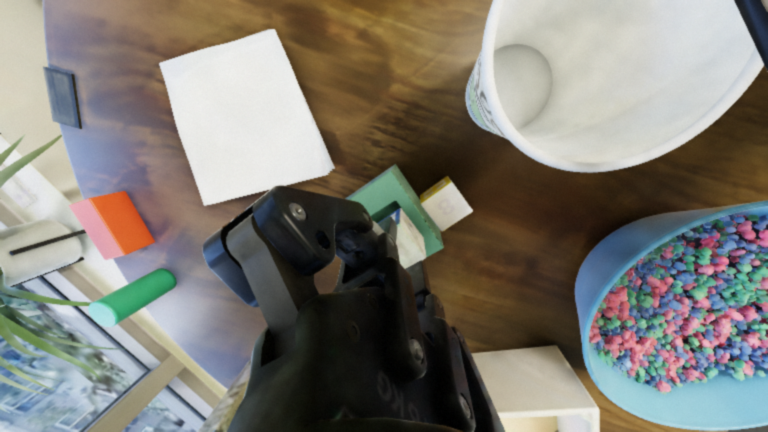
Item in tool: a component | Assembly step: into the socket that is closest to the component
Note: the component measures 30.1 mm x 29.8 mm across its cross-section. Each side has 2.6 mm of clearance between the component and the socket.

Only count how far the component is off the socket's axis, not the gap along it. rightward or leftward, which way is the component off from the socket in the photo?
rightward
